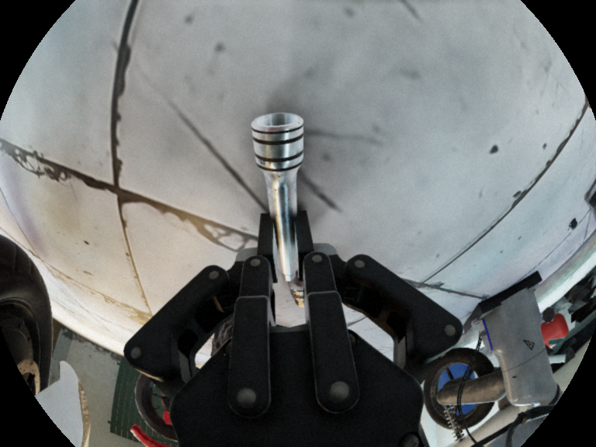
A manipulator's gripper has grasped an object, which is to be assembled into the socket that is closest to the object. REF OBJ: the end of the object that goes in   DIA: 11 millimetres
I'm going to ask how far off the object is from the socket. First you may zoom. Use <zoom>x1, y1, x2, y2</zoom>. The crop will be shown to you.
<zoom>240, 200, 340, 300</zoom>
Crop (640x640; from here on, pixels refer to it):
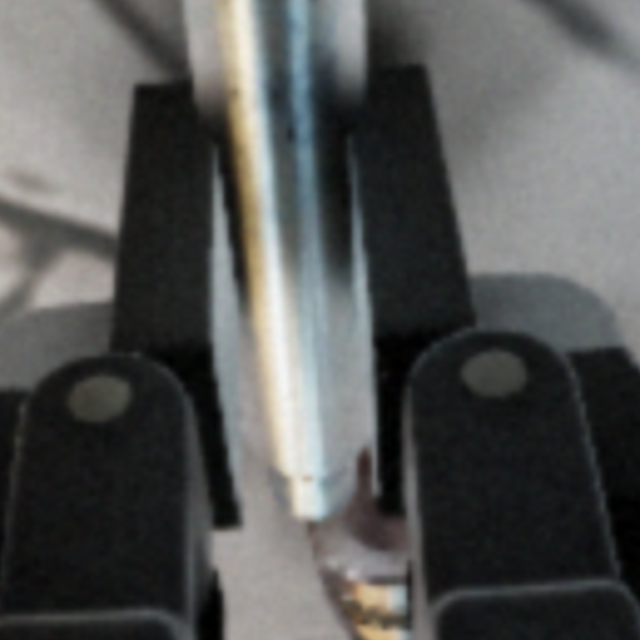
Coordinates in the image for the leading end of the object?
(313, 480)
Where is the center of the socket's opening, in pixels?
(389, 508)
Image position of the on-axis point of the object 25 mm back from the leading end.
(303, 365)
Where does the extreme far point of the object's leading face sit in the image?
(306, 445)
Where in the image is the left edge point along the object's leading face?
(270, 487)
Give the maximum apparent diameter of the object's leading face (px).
87
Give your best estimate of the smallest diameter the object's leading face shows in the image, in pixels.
74
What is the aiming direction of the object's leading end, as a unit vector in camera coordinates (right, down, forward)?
[0.01, 0.71, 0.71]
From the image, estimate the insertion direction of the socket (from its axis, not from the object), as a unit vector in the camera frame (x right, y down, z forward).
[0.10, 0.70, 0.71]
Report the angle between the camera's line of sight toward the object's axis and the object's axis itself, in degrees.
31
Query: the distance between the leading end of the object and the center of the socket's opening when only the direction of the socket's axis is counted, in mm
5
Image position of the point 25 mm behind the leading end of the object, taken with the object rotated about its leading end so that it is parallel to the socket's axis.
(284, 366)
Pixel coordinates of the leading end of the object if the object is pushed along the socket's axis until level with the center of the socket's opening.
(319, 502)
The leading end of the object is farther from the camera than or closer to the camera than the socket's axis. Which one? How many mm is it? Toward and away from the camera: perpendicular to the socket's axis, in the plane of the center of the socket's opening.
3 mm farther
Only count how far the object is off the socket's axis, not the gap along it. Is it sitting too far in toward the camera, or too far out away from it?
Too far out away from it
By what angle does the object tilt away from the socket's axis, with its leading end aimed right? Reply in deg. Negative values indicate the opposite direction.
-5
